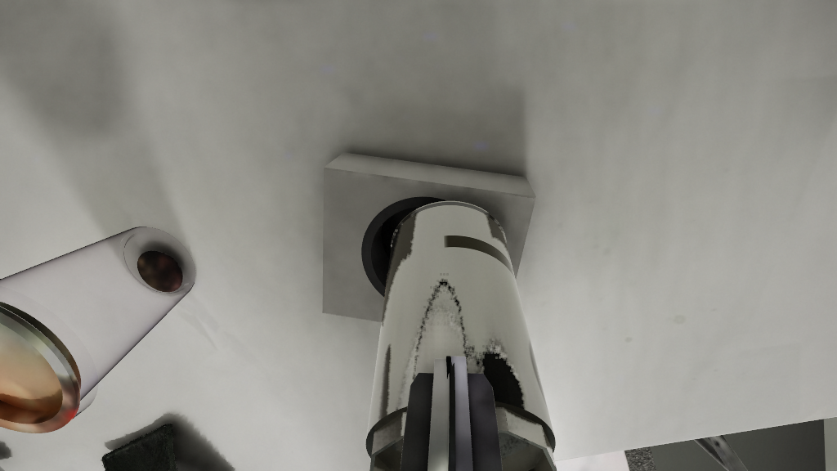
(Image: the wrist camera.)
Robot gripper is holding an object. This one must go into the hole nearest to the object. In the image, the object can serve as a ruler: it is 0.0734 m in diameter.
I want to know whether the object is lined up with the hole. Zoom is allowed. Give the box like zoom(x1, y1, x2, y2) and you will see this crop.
zoom(330, 90, 590, 350)
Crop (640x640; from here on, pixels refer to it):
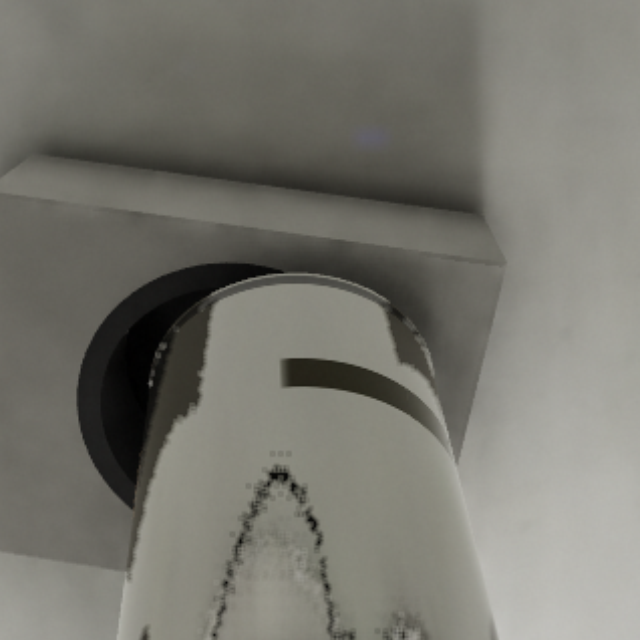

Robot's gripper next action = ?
Swing the object's rear end 6 degrees left and 12 degrees closer to the camera, pivoting on its leading end. Move the object 14.0 mm left and 15.0 mm farther from the camera. Then push it straight in.

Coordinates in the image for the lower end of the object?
(290, 393)

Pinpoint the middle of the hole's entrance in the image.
(233, 415)

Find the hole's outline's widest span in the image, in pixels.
272 px

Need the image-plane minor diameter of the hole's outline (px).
240 px

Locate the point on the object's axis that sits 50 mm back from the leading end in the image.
(298, 538)

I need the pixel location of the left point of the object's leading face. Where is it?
(149, 380)

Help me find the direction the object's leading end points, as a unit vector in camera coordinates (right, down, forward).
[0.03, -0.60, 0.80]

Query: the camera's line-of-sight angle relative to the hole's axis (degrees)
28 degrees

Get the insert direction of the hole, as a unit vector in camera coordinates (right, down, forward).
[0.11, -0.40, 0.91]

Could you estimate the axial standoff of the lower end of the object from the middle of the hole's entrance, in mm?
11.5 mm

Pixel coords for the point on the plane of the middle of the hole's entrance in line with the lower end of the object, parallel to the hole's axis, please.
(292, 375)
